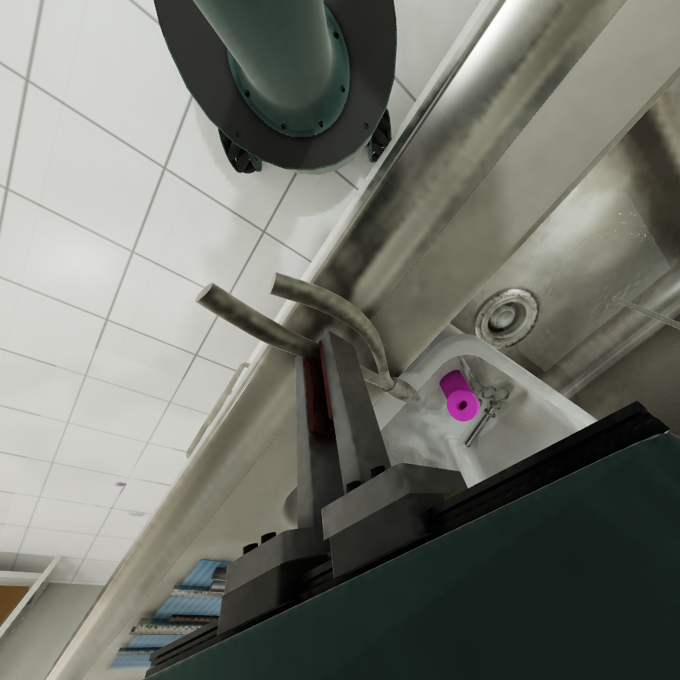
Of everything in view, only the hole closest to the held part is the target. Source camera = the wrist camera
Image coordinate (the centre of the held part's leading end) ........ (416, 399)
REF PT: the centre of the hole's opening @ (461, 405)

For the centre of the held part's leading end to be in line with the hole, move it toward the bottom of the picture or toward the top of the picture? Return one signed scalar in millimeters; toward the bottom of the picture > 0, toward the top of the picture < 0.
6.0
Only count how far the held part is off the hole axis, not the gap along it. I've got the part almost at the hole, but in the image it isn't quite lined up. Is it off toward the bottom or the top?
top
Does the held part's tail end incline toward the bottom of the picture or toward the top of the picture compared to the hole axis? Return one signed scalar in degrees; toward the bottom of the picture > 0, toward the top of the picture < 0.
-14
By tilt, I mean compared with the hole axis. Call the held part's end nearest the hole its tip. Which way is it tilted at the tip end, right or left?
right
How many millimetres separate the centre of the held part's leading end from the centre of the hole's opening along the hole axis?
Can't tell exactly when looking along the axis: probably 118 to 151 mm. A look from the side would settle it.
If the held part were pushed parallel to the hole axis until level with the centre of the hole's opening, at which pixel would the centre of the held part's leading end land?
(460, 400)
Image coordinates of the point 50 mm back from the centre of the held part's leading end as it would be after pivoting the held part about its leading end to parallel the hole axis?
(382, 398)
